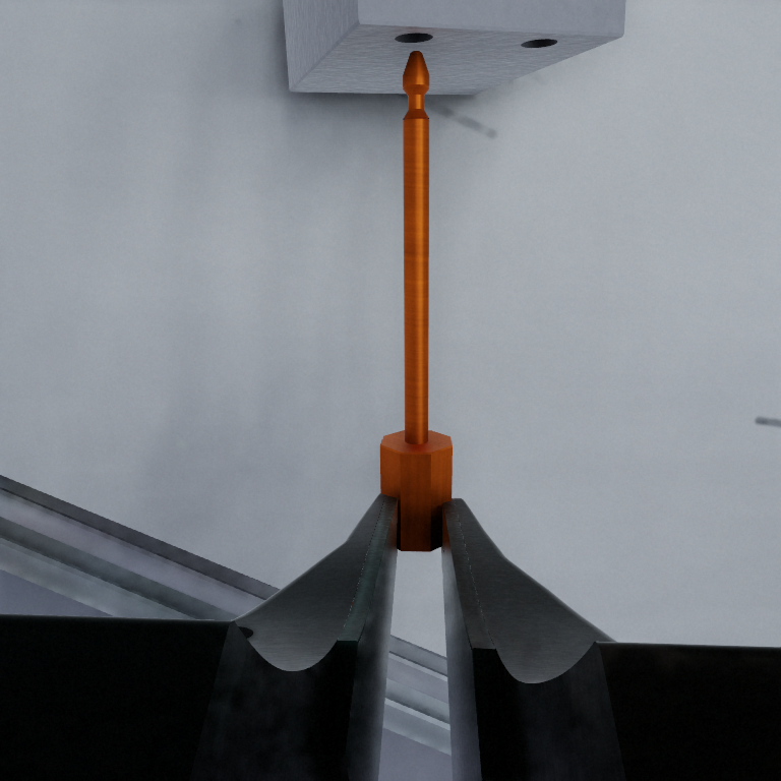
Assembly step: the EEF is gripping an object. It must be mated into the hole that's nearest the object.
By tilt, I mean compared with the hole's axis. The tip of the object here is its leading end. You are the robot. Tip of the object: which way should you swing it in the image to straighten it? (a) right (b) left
b

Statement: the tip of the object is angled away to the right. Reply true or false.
true

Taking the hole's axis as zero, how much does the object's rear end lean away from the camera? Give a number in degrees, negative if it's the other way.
-1

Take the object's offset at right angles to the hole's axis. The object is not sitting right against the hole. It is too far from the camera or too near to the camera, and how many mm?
Too far from the camera, by 3.1 mm.
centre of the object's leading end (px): [416, 51]
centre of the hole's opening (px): [413, 38]
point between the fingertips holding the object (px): [416, 476]
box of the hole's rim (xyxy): [394, 33, 433, 42]
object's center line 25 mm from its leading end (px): [416, 194]
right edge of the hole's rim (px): [433, 37]
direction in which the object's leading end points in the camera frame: [-0.01, -0.97, -0.25]
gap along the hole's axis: 1.6 mm
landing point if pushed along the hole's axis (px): [415, 42]
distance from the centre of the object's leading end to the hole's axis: 3.2 mm
